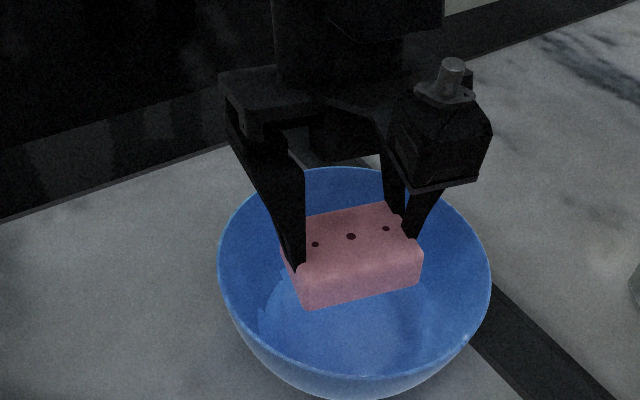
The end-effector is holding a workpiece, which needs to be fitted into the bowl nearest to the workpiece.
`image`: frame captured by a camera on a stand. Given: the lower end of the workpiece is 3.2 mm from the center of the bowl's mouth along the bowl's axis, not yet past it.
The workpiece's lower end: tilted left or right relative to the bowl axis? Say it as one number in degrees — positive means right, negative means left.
2.5
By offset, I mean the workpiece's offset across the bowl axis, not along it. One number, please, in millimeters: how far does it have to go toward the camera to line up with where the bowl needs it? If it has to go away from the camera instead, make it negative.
-12 mm
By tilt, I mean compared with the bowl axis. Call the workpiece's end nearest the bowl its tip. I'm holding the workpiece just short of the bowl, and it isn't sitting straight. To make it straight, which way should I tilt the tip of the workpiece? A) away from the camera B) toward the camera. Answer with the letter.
A
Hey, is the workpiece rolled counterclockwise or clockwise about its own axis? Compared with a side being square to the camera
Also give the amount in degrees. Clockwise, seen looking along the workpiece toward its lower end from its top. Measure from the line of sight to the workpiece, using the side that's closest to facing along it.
Counterclockwise, 25.0°
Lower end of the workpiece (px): [347, 269]
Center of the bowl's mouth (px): [354, 256]
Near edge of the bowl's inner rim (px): [335, 373]
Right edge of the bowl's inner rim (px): [488, 279]
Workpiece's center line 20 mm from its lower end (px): [350, 242]
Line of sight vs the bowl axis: 41.2°
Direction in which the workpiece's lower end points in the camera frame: [-0.04, 0.75, 0.66]
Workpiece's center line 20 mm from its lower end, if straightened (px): [352, 244]
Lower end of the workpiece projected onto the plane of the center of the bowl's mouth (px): [347, 273]
